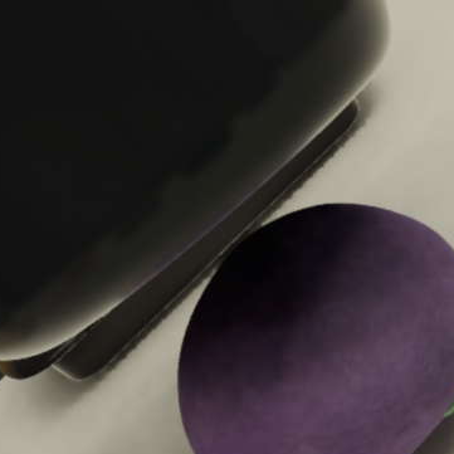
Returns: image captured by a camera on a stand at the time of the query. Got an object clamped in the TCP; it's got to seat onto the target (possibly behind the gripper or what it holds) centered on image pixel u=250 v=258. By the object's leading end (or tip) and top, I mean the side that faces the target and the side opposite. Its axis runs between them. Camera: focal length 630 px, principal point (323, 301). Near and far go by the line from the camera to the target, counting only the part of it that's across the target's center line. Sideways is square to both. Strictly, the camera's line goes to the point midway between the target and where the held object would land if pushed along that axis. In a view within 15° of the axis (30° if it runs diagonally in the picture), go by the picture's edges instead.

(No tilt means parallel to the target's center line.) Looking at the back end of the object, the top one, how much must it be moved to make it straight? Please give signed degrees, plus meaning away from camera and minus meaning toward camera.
-16.1°
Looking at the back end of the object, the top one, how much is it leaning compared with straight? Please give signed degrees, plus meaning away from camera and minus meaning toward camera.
+16.1°
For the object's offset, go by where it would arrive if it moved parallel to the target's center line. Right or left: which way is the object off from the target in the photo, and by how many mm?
Right, 2.7 mm
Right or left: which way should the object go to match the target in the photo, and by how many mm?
Left, 2.7 mm
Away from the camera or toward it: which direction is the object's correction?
Toward the camera.
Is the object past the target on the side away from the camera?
Yes
